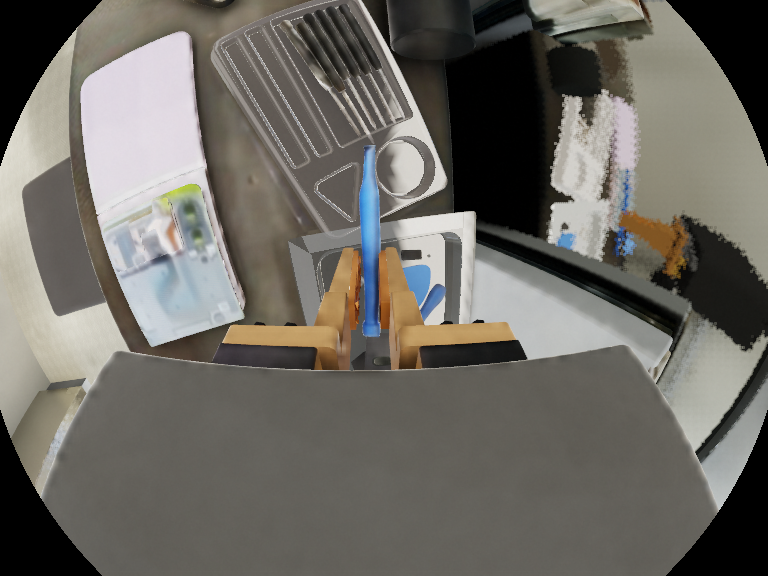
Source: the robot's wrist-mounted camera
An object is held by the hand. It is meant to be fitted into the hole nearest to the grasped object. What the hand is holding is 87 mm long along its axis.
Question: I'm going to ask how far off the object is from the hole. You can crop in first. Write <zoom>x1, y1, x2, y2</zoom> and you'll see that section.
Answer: <zoom>320, 270, 430, 380</zoom>
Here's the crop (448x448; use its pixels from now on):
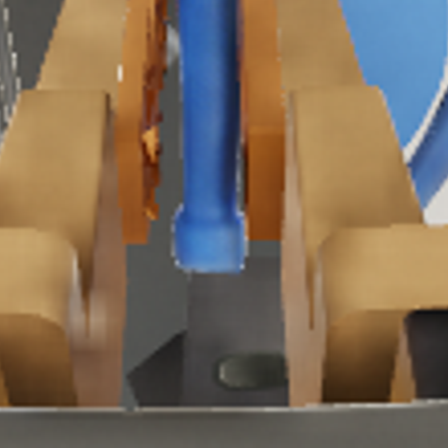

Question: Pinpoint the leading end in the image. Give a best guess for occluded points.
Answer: [210, 272]

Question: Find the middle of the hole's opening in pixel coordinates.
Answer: [255, 370]

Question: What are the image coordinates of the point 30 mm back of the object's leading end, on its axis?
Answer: [204, 47]

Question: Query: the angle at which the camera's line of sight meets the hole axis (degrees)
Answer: 37°

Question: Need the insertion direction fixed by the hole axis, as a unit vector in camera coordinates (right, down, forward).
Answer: [0.01, 0.79, 0.61]

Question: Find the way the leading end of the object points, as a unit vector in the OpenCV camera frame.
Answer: [0.00, 0.88, 0.47]

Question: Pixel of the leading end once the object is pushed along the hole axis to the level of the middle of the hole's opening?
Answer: [216, 373]

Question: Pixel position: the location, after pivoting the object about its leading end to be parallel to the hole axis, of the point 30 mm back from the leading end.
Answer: [198, 74]

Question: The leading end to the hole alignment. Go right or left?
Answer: Right

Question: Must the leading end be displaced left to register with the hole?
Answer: No

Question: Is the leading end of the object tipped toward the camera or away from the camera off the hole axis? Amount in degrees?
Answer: Toward, 10°

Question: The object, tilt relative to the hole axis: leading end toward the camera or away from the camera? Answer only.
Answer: Toward
